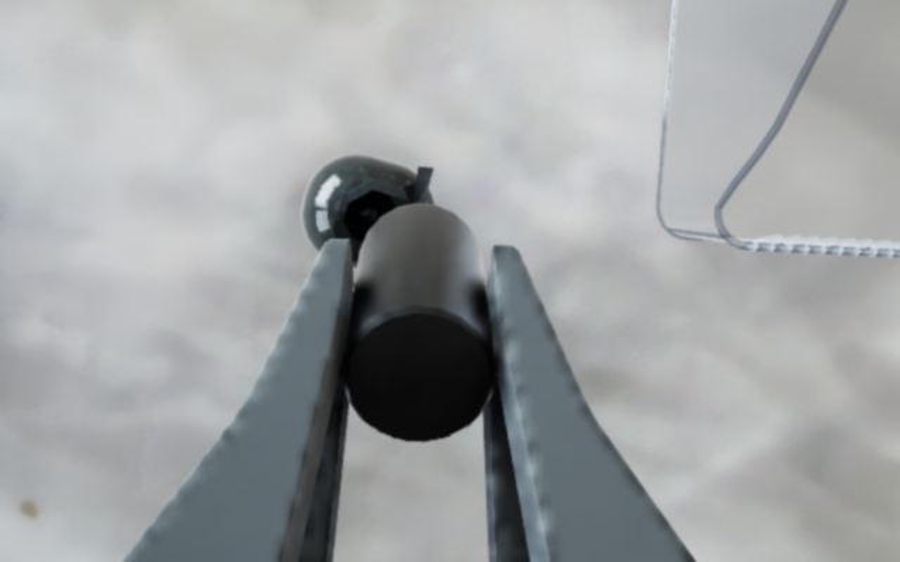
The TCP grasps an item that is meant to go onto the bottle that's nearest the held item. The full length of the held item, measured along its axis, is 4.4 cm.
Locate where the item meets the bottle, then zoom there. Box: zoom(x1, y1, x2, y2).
zoom(240, 100, 590, 450)
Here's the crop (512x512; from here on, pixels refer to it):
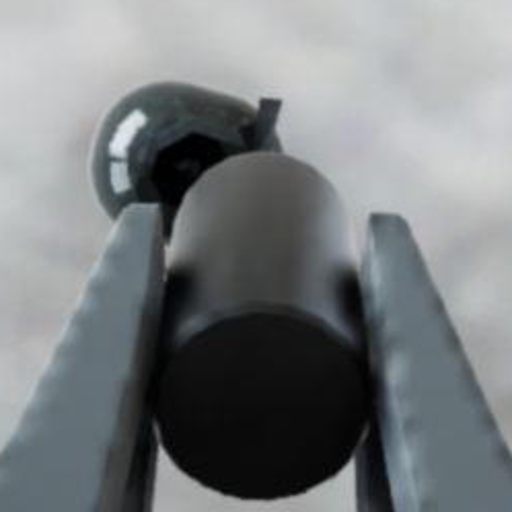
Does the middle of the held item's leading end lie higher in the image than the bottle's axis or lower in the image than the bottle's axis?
Lower
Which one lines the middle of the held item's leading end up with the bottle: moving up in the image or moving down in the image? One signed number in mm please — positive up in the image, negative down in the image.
+5.5
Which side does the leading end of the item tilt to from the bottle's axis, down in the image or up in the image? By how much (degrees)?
14 degrees up
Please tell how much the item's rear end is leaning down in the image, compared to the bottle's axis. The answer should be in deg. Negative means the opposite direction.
+14
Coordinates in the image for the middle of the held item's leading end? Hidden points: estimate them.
[263, 236]
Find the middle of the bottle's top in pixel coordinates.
[199, 184]
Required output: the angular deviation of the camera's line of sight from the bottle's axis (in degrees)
3
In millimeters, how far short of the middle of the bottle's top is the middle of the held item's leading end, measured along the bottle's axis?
Can't tell exactly from nearly end-on: about 1 to 18 mm. A side view would settle it.
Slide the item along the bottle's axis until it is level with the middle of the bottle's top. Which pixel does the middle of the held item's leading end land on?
[255, 227]
